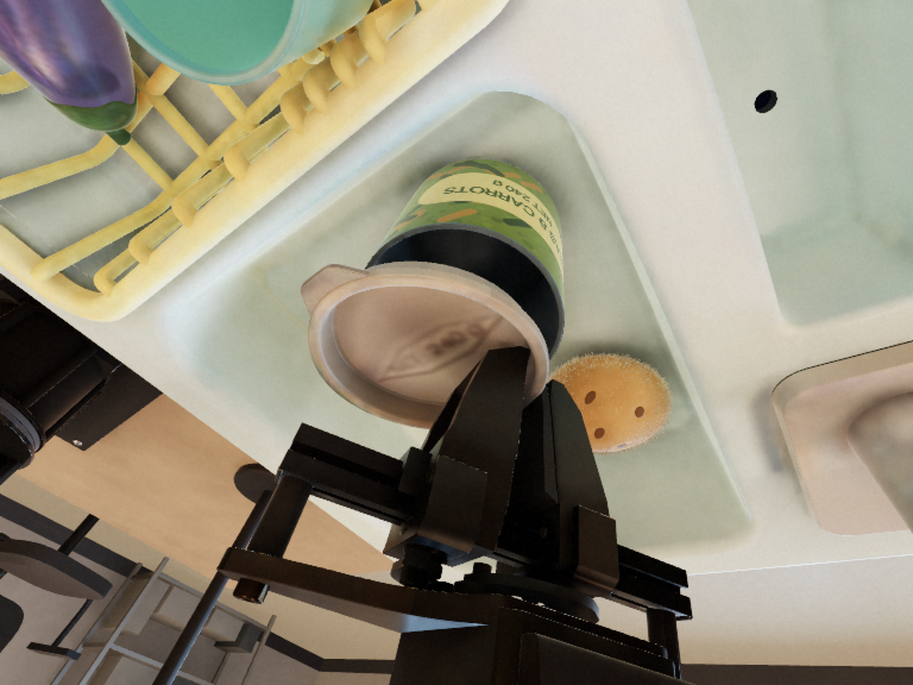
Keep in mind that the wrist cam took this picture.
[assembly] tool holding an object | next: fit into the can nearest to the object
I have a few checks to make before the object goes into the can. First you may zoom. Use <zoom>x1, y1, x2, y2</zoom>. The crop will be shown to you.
<zoom>280, 110, 650, 480</zoom>
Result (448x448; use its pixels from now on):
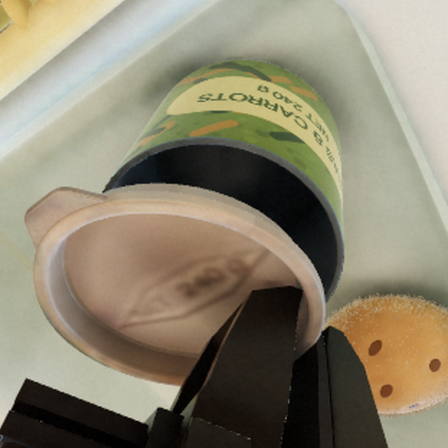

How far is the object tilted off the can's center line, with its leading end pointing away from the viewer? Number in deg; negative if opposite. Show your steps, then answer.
If it were straight, the object would be seen about 42° from end-on
It's seen about 50° from end-on
Its back end leans 50 - 42 = 8° away from the viewer, so its leading end points toward the viewer
Answer: -8

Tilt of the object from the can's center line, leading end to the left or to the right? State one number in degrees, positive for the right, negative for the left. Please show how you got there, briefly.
Leading end at [183, 282]
10 mm back along its center line: [176, 316]
If it were straight, that would be at [173, 311]
The difference has a component of 4.8 px to the right
At about 4.55 px/mm, that's 4.8 / 4.55 = 1.1 mm
Its back end leans asin(1.1 / 10) = 6° that way, so its leading end points to the left
Answer: -6

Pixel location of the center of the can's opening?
[214, 256]

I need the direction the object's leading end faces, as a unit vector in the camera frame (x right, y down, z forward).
[0.10, -0.75, 0.66]

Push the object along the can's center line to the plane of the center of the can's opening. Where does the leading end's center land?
[193, 251]
